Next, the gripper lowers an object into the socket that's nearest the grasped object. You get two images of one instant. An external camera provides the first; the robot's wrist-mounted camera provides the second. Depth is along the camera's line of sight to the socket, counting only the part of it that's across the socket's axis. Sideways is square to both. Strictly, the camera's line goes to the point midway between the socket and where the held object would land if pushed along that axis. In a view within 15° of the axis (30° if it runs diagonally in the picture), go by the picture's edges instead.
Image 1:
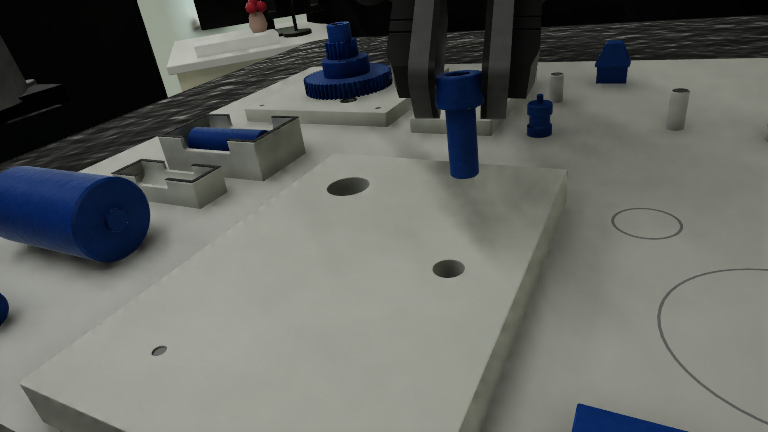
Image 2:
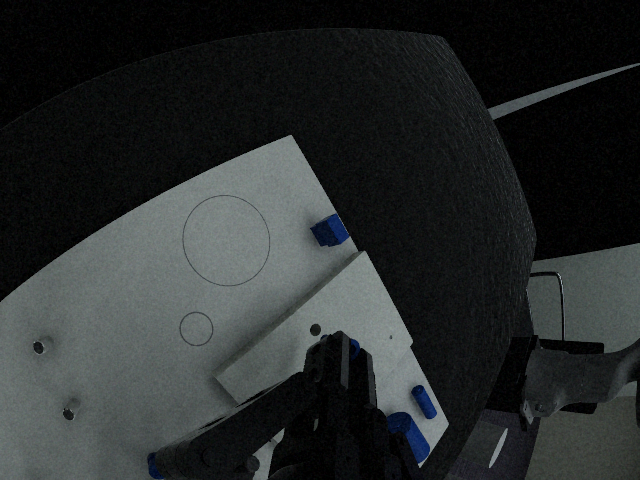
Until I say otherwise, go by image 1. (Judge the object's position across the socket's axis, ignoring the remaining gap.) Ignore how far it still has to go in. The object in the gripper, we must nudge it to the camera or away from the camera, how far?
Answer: To the camera, 7.8 mm.
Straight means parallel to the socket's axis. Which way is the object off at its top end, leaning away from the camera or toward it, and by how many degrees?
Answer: Away from the camera, 5°
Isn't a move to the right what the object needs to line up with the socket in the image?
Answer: No
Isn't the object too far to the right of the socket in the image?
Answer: Yes
